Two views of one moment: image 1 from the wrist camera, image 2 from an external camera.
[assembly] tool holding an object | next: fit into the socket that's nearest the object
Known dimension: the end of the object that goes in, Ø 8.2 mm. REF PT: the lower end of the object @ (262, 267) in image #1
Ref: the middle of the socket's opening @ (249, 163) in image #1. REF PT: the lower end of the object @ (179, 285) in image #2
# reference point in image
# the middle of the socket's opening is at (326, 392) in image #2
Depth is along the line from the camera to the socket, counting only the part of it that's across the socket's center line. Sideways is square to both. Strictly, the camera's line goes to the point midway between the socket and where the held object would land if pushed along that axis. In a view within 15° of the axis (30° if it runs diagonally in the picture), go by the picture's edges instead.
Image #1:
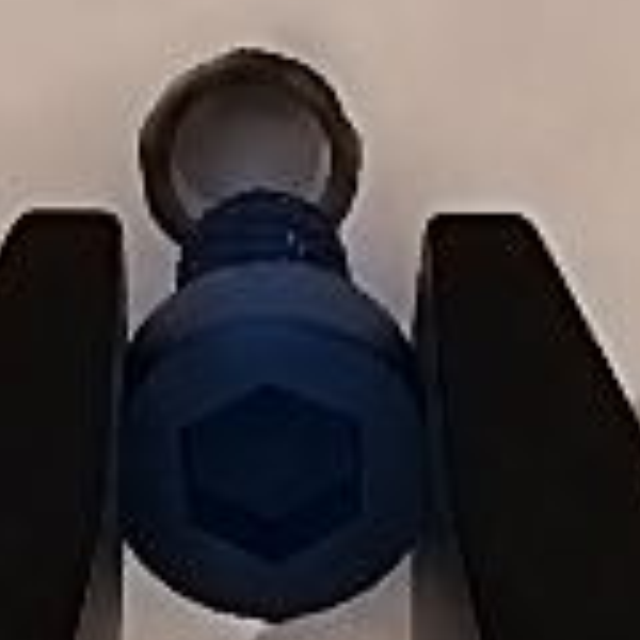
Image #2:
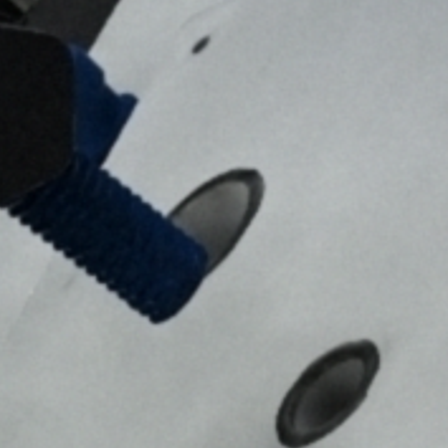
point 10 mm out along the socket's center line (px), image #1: (250, 193)
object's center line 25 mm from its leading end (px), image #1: (270, 449)
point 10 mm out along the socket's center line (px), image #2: (256, 326)
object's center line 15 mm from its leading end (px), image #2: (52, 188)
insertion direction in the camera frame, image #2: [0.66, 0.63, 0.40]
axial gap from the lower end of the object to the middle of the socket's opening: 19 mm
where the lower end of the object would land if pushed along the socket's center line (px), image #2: (313, 411)
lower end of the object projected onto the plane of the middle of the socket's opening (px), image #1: (258, 202)
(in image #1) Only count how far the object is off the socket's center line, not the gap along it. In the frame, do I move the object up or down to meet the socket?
up
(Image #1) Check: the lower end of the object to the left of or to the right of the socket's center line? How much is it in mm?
right, 1 mm
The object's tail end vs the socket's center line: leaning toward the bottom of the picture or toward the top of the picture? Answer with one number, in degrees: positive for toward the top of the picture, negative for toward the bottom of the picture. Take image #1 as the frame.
-5
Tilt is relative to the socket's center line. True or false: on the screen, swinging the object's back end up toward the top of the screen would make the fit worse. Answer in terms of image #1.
False
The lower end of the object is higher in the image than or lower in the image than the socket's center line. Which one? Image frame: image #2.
lower
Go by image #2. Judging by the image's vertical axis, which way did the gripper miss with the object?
Down
